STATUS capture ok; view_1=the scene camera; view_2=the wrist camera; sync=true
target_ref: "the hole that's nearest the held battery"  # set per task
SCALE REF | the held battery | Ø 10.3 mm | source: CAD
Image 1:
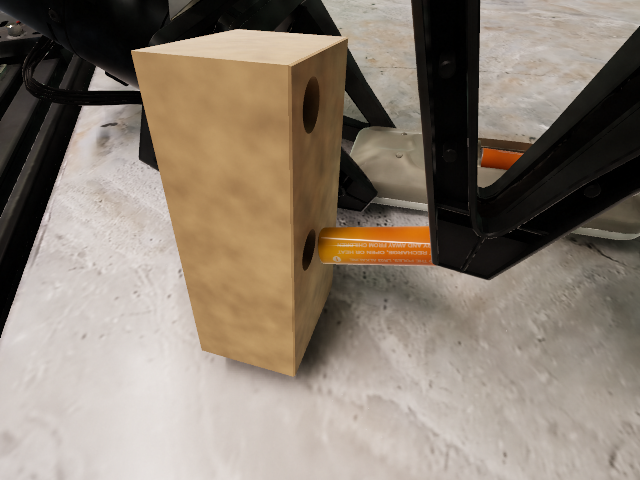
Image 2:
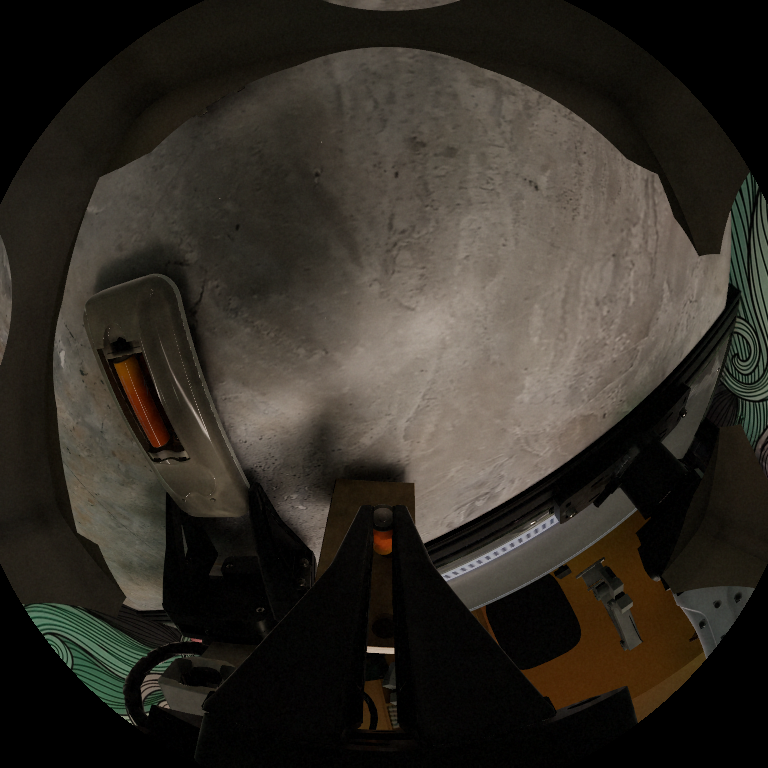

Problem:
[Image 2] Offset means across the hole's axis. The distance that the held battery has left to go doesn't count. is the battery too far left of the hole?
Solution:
yes

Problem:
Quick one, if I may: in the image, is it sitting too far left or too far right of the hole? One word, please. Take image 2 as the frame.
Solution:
left

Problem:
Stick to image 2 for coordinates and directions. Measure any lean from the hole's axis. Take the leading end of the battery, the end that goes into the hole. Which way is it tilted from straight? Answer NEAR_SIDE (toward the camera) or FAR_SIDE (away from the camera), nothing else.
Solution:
FAR_SIDE
